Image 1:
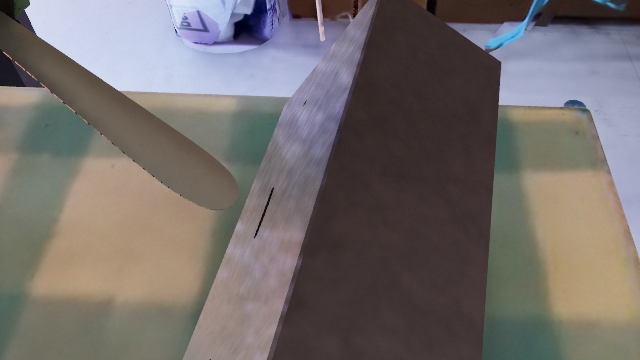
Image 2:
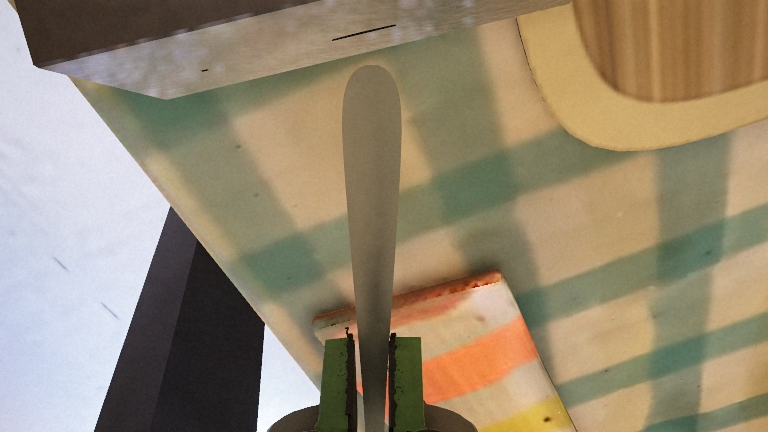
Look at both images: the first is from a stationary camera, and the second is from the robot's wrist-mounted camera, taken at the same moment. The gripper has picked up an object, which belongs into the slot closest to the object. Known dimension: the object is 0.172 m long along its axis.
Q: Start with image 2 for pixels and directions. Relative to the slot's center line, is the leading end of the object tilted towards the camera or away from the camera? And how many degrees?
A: Towards, 6°

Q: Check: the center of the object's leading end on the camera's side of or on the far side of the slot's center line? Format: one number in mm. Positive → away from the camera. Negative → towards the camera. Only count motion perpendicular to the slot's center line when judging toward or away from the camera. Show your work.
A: Image 2: leading end at (371, 64), slot at (363, 32)
Image 1: leading end at (234, 201), slot at (264, 211)
Let g be the gap along the axis, d the offset away from image 2's camera, and s the offset to the right in image 2
s ≈ 0.0 mm
In image 2 it looks 8.0 mm out along the axis: 0.98 g + 0.21 d = 8.0
In image 1 it looks 1.4 mm across the axis (down is positive): 0.56 d + 0.83 s = 1.4
Solving: g = 7.6 mm, d = 2.5 mm
Final answer: +2.5

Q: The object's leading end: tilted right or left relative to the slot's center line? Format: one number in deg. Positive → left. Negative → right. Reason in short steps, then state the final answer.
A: Leading end at (371, 64)
50 mm back along its center line: (373, 254)
If it were straight, that would be at (414, 254)
The difference has a component of 41.2 px left
At about 3.72 px/mm, that's 41.2 / 3.72 = 11.1 mm
Its rear end leans asin(11.1 / 50) = 13° that way, so its leading end points right
Final answer: -13
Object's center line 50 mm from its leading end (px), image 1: (72, 87)
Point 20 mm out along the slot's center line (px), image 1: (194, 174)
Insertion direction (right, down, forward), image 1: [0.84, 0.47, 0.27]
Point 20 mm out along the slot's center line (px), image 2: (382, 112)
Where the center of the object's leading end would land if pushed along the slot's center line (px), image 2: (364, 34)
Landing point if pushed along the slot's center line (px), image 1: (260, 215)

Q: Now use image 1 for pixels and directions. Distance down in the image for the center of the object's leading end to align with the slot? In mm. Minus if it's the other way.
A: -1.4

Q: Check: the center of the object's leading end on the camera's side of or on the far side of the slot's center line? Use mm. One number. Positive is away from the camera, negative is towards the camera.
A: +2.2

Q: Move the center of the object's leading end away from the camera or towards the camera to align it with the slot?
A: Towards
